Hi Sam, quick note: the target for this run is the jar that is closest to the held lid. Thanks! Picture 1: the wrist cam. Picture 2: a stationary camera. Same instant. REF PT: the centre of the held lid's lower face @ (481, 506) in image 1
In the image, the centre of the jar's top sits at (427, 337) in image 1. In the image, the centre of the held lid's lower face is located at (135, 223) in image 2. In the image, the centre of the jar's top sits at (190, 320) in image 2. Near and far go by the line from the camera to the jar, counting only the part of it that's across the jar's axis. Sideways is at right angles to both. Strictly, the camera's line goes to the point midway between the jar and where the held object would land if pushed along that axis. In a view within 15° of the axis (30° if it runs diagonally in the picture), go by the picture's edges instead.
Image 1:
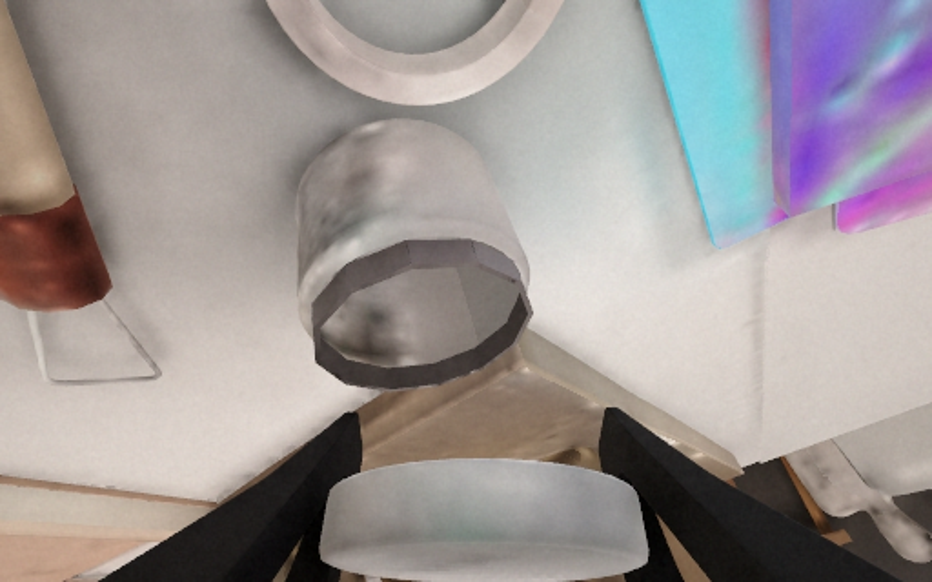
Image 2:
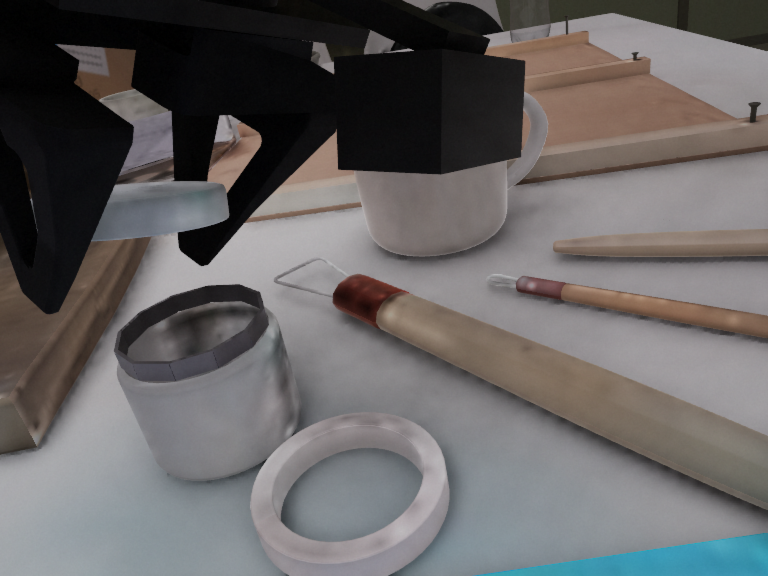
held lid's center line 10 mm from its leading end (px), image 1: (482, 562)
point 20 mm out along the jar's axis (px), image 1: (443, 412)
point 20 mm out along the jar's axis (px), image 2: (172, 271)
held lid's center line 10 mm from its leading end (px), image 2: (130, 193)
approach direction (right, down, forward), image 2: [0.17, 0.87, 0.46]
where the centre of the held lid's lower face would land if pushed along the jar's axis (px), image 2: (174, 323)
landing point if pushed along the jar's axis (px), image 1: (442, 344)
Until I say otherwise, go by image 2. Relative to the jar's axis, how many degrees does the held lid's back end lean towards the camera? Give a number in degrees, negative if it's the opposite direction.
-8
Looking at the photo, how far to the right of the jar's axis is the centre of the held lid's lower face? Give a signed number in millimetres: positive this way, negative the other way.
-6
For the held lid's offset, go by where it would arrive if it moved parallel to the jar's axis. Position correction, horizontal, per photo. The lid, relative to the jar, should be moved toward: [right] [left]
Right
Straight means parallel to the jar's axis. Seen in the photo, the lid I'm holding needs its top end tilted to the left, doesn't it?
Yes
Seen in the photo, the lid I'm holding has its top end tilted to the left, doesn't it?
No
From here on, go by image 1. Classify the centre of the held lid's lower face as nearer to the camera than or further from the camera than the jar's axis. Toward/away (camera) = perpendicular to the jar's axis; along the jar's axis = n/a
further
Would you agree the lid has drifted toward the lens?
No
